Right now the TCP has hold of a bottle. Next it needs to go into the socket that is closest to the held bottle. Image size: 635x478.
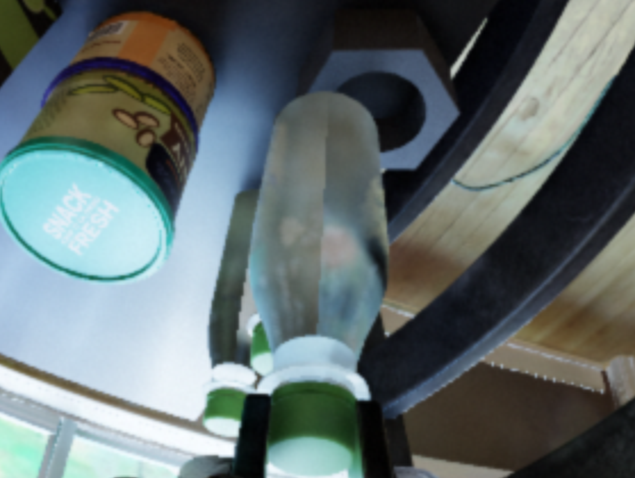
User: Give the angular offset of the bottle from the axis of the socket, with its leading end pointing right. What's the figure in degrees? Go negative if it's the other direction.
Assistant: -0.9
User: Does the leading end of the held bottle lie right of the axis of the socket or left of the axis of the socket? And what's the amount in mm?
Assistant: 25.3 mm left
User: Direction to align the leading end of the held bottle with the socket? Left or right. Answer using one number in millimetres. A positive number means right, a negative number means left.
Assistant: 25.3
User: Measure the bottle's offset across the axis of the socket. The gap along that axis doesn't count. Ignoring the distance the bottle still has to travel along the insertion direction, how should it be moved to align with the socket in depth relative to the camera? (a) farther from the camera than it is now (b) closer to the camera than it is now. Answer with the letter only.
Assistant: a
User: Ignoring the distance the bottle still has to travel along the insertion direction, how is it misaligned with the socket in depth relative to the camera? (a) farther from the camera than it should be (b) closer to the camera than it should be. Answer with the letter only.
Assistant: b
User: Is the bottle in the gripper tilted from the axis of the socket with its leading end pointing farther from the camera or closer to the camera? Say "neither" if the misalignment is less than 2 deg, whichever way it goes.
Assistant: Farther
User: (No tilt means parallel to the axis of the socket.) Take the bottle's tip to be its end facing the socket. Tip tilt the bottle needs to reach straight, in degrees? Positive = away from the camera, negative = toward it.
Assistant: -6.2°
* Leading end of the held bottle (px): (325, 138)
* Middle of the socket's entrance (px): (377, 113)
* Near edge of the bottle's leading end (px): (324, 91)
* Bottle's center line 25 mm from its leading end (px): (323, 168)
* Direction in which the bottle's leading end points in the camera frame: [0.02, -0.53, 0.85]
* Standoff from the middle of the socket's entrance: 31.7 mm
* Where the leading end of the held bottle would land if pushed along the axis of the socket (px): (327, 101)
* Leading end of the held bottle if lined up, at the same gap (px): (379, 152)
